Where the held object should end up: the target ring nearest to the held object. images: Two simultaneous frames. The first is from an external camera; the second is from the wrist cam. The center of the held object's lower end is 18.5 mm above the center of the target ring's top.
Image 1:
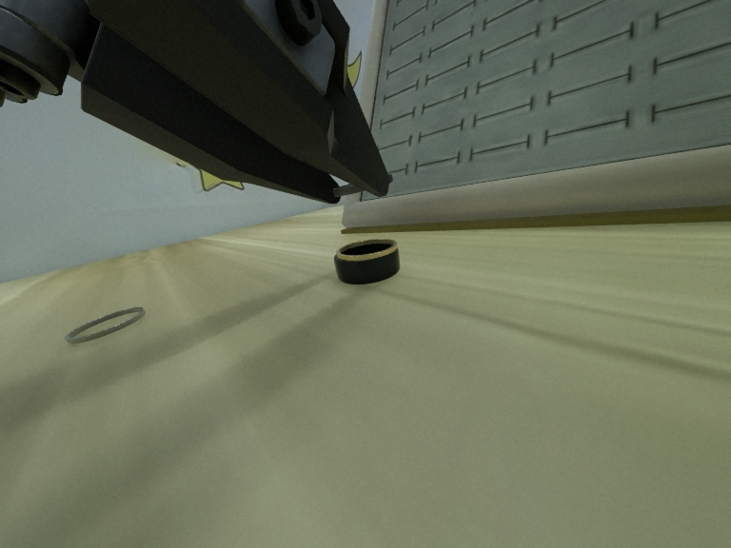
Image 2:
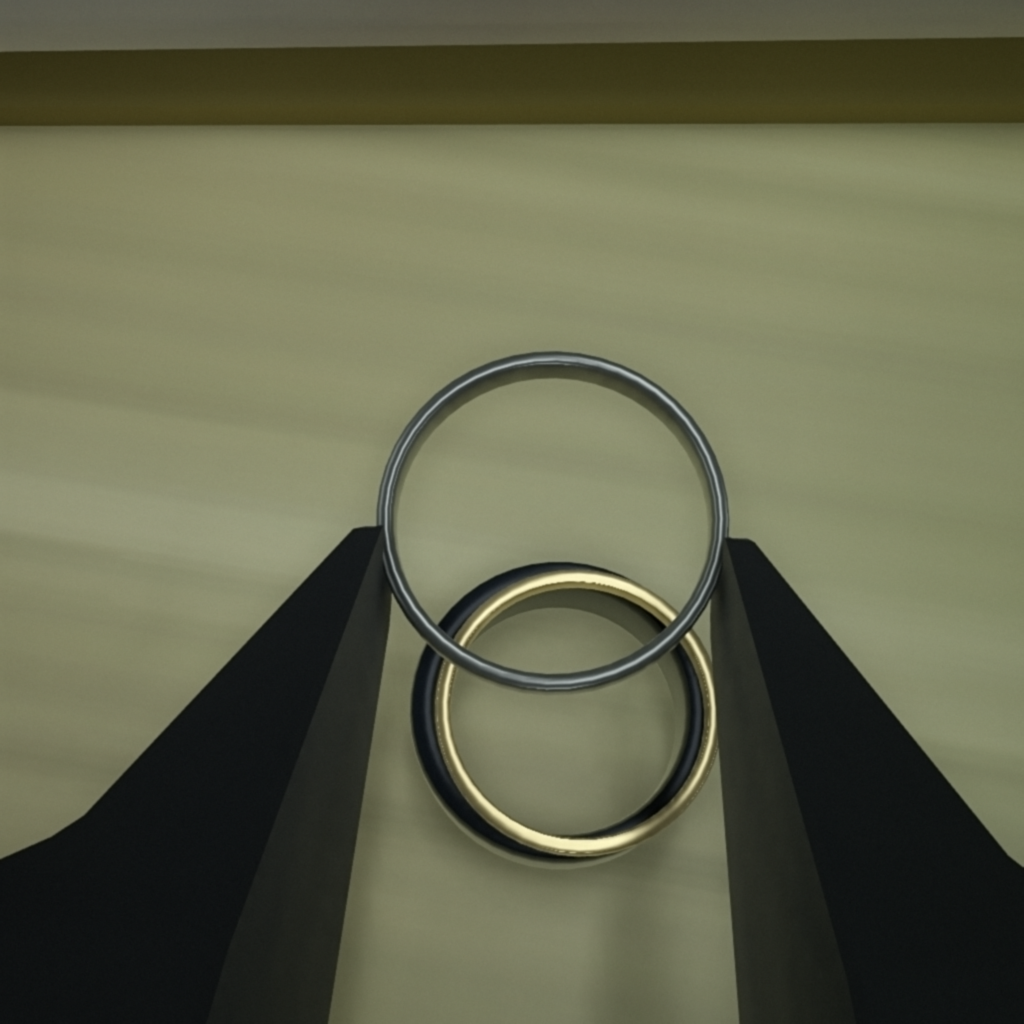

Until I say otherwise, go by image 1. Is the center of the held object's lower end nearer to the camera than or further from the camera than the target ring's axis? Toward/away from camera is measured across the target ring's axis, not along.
further
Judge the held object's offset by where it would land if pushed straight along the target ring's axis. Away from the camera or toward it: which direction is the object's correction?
Toward the camera.
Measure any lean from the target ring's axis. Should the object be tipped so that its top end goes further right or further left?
right
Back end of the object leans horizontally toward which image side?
Left
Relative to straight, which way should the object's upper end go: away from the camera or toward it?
Its upper end should go away from the camera.
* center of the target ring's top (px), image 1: [366, 246]
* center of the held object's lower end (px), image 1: [363, 188]
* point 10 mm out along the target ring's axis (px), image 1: [361, 217]
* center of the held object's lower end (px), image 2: [551, 523]
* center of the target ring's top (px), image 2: [578, 704]
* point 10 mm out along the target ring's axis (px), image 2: [586, 673]
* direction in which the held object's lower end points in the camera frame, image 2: [0.03, 0.27, 0.96]
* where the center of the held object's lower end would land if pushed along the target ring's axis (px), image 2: [544, 609]
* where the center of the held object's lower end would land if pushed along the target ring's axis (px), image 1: [371, 240]
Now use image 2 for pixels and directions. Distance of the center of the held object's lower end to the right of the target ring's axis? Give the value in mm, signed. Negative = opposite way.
-2.4
